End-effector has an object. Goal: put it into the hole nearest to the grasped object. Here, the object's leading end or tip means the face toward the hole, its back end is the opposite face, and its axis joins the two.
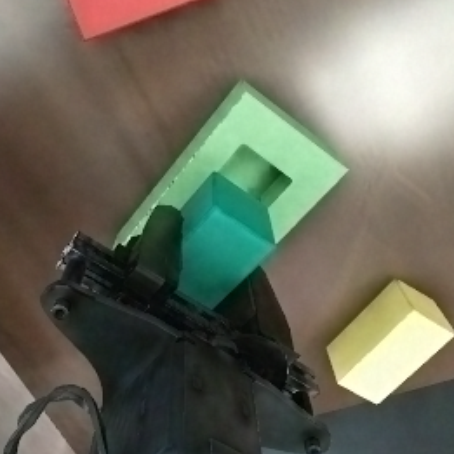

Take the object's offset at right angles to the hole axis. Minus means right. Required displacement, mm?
-13 mm
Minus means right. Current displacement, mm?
13 mm
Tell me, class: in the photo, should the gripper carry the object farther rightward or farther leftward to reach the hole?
It should carry it farther rightward.
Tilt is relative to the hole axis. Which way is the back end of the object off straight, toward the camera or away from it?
Away from the camera, by 4°.
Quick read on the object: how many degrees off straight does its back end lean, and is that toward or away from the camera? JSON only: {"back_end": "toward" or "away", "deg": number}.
{"back_end": "away", "deg": 4}
